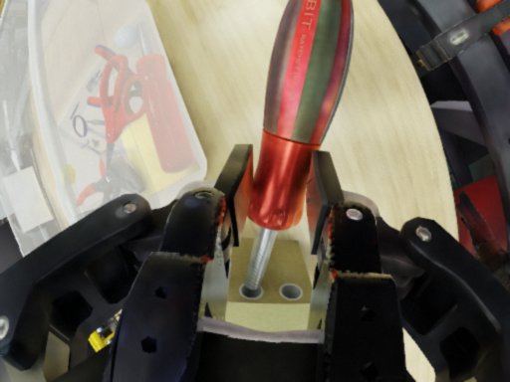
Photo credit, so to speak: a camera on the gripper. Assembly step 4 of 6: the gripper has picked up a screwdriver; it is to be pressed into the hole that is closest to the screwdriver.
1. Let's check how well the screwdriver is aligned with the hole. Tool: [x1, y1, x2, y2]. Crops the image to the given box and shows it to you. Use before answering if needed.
[210, 230, 310, 330]
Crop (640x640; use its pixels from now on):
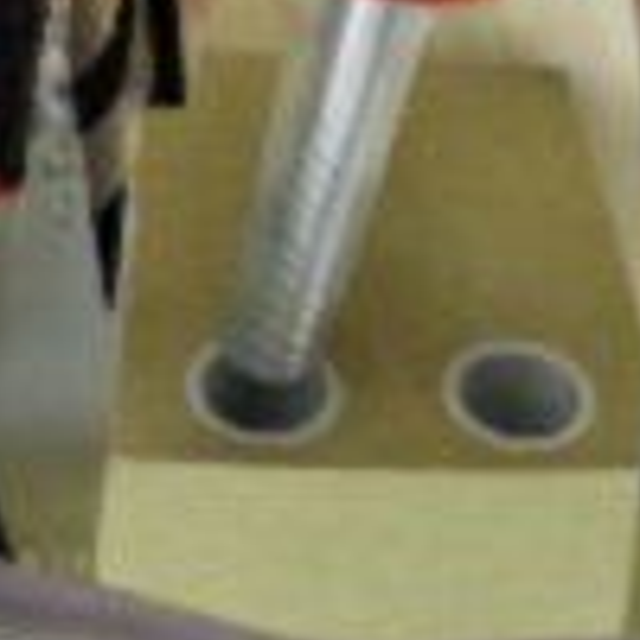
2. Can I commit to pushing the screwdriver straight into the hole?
Not yet. Tilt the screwdriver's back end 6 degrees left and 3 degrees away from the camera, pivoting on its leading end. Shift the screwdriver 1.6 mm toward the camera. Then guide it straight in.
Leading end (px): (269, 345)
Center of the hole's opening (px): (264, 387)
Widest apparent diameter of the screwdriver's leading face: 107 px
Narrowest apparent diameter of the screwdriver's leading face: 76 px
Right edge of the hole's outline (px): (328, 394)
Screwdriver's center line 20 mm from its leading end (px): (312, 198)
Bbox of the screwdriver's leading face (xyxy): [216, 307, 322, 385]
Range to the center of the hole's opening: 15.4 cm
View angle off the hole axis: 44 degrees
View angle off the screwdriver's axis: 43 degrees
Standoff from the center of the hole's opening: 4.3 mm
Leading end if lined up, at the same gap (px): (268, 357)
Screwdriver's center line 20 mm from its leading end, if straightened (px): (289, 188)
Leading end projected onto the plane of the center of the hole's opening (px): (265, 375)
